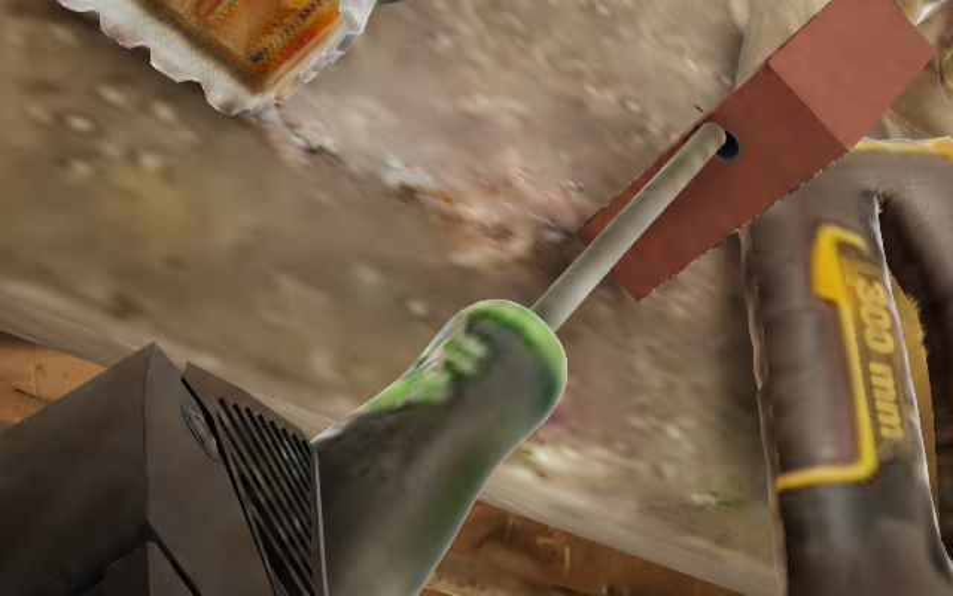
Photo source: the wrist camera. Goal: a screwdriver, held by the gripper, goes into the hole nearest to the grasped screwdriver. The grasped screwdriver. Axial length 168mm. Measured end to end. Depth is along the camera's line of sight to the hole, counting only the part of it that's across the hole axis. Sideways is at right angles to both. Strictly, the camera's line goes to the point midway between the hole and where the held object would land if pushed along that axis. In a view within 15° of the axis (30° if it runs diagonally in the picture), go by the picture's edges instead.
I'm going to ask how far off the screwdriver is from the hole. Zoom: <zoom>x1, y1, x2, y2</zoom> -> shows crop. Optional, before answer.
<zoom>630, 50, 780, 200</zoom>
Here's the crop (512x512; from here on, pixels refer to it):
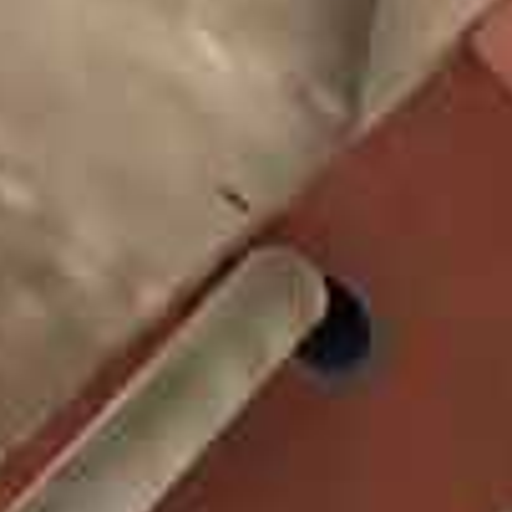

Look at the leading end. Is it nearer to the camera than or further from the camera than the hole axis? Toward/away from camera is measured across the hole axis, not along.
Nearer

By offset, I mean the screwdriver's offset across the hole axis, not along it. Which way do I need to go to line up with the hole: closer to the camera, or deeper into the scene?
Deeper into the scene.

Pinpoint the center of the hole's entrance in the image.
(321, 322)

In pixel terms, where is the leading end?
(289, 282)

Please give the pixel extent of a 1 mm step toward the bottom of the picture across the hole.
16.9

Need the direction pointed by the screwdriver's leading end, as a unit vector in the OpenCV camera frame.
[0.60, -0.56, 0.58]

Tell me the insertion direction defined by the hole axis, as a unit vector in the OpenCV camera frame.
[0.61, -0.56, 0.56]

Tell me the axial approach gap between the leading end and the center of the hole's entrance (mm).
2

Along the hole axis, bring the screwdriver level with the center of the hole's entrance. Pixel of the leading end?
(303, 269)

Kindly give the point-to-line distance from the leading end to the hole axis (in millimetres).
4
